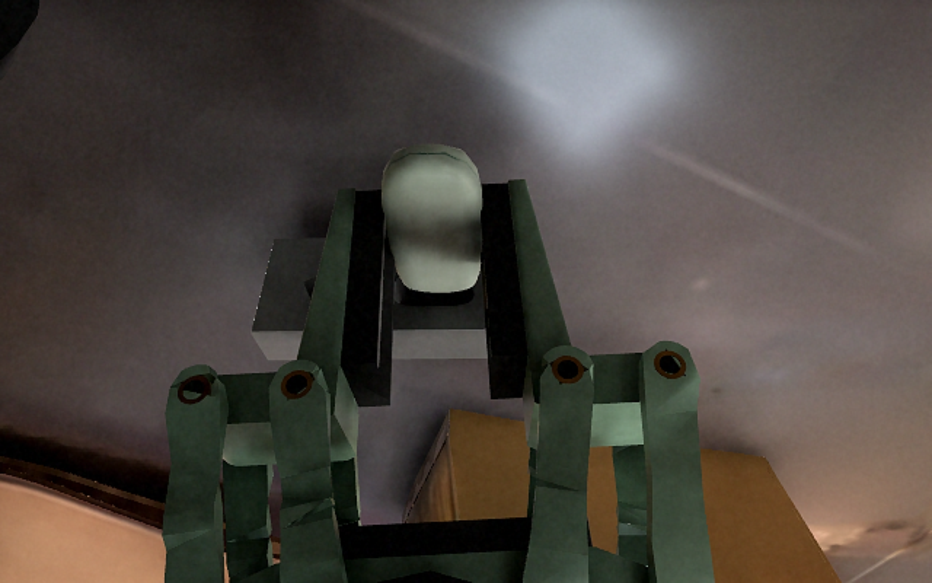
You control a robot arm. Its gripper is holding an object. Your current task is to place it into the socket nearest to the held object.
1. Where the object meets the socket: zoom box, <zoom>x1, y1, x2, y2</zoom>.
<zoom>290, 100, 620, 430</zoom>
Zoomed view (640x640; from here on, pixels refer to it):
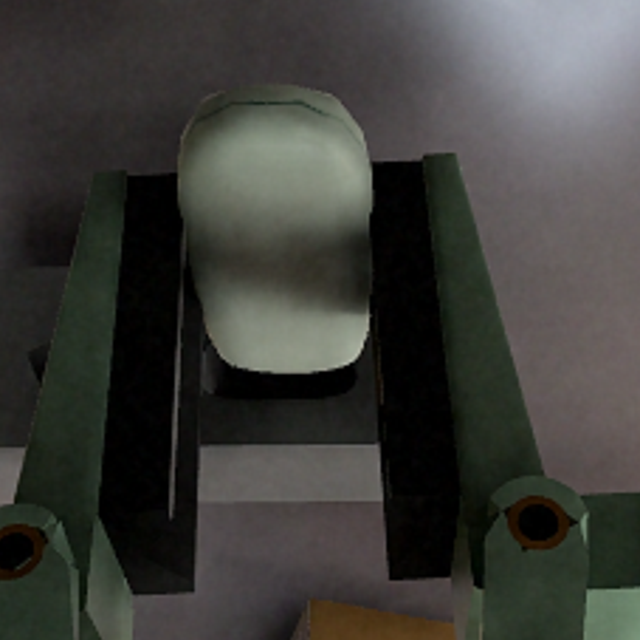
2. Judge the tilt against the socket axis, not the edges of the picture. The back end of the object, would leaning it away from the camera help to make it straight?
Yes
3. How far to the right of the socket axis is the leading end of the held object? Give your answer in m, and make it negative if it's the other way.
0.0022
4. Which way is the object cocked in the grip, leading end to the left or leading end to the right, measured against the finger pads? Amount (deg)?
0°
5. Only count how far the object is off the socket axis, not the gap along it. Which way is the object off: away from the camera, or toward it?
toward
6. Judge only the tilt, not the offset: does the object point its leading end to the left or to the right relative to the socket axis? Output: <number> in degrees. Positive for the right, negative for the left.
0
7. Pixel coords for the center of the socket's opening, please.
(279, 365)
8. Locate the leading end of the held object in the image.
(292, 362)
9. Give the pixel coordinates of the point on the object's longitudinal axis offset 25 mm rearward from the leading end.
(283, 270)
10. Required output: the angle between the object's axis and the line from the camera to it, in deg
31°
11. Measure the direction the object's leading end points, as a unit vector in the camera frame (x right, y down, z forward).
[0.01, 0.51, 0.86]
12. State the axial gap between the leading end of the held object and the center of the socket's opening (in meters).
0.0066 m
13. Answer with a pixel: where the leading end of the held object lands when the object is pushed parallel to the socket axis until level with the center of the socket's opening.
(295, 385)
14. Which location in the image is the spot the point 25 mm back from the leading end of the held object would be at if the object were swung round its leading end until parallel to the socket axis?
(281, 260)
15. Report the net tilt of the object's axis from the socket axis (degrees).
4°
